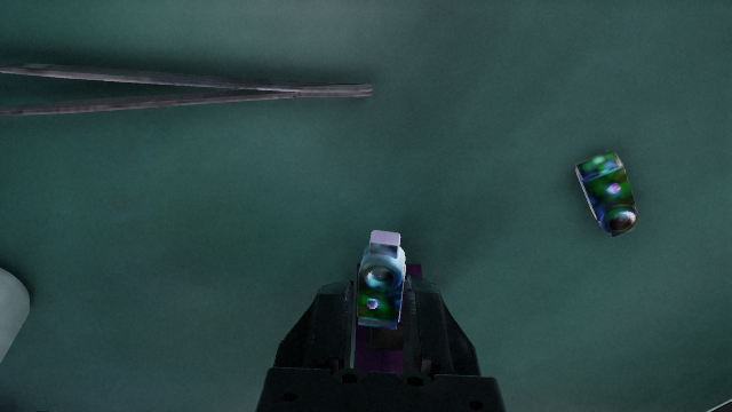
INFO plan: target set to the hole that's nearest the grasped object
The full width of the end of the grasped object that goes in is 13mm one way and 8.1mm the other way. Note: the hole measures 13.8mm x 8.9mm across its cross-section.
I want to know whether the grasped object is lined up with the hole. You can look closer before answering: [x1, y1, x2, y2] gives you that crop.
[300, 200, 460, 360]
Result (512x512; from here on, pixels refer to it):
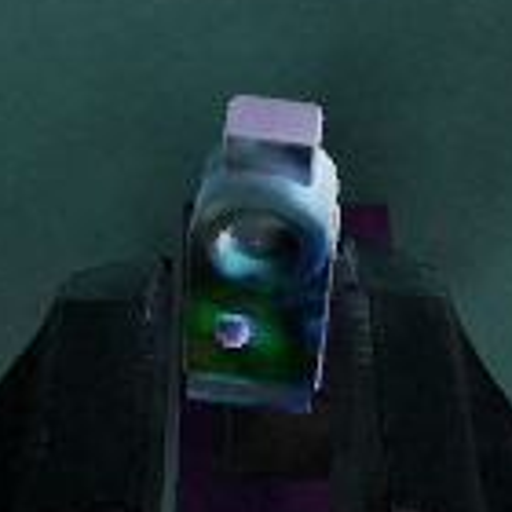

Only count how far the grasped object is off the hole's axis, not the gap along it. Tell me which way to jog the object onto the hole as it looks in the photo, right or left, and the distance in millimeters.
Right, 4.6 millimeters

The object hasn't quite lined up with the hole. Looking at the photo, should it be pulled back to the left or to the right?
It should be pulled back to the right.

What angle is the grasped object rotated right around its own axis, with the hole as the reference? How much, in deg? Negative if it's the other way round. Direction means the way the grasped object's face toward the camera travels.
-8

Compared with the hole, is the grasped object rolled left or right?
left

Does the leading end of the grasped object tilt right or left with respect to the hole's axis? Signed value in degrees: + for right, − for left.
-1

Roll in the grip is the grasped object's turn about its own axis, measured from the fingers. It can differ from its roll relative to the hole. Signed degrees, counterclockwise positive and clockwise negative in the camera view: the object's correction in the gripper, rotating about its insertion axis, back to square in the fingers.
6°

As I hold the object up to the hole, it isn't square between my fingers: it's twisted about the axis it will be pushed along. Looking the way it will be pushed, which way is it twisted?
Clockwise
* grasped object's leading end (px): [252, 373]
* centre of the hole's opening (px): [296, 435]
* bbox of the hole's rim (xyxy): [226, 398, 366, 473]
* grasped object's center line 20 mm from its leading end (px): [263, 232]
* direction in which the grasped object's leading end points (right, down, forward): [-0.04, 0.76, 0.65]
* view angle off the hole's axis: 37°
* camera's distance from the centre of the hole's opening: 18.1 cm
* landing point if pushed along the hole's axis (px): [249, 434]
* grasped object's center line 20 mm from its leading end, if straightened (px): [259, 230]
